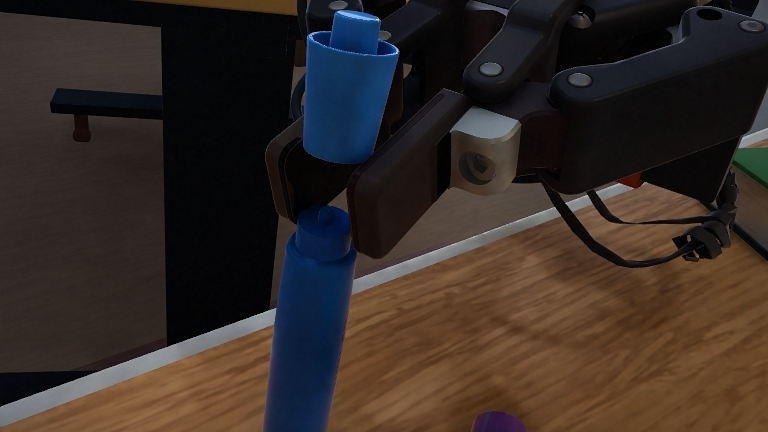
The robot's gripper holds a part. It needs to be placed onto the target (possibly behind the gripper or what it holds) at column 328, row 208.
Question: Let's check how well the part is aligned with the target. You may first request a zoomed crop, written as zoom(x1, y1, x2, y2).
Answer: zoom(170, 0, 460, 290)
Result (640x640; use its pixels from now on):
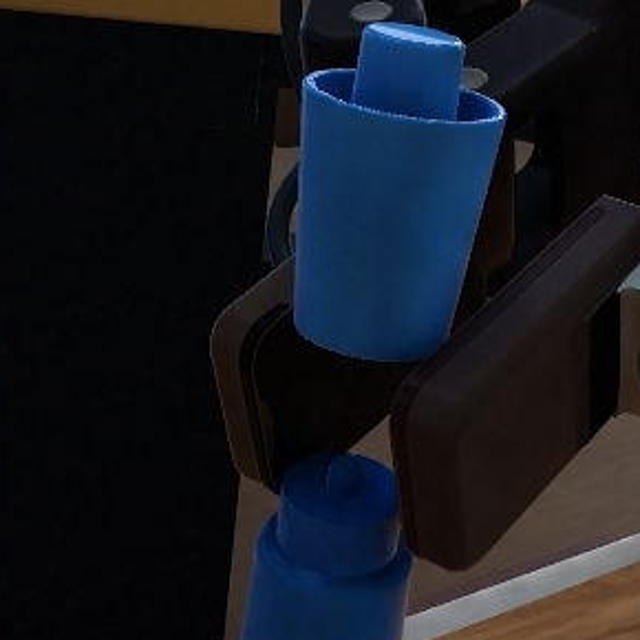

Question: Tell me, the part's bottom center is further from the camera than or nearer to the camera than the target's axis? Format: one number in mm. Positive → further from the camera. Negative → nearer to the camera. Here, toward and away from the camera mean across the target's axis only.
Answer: 0.3

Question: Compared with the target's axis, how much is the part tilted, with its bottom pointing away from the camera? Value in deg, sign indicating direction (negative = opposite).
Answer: -9

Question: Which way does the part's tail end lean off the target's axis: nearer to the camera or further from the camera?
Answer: further

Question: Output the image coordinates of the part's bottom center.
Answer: (370, 332)

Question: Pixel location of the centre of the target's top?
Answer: (348, 459)

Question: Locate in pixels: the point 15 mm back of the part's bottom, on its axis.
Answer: (394, 174)

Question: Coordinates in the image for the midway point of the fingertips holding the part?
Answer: (331, 452)

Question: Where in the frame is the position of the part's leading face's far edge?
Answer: (374, 305)

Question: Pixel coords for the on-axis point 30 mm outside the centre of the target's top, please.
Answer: (390, 177)

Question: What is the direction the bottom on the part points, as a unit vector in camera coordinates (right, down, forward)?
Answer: [-0.17, 0.89, 0.43]

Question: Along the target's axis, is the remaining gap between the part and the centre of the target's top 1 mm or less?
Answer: no

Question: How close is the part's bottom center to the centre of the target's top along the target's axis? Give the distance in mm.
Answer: 14.3 mm

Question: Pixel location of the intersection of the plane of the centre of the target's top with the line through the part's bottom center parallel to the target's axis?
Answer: (351, 458)
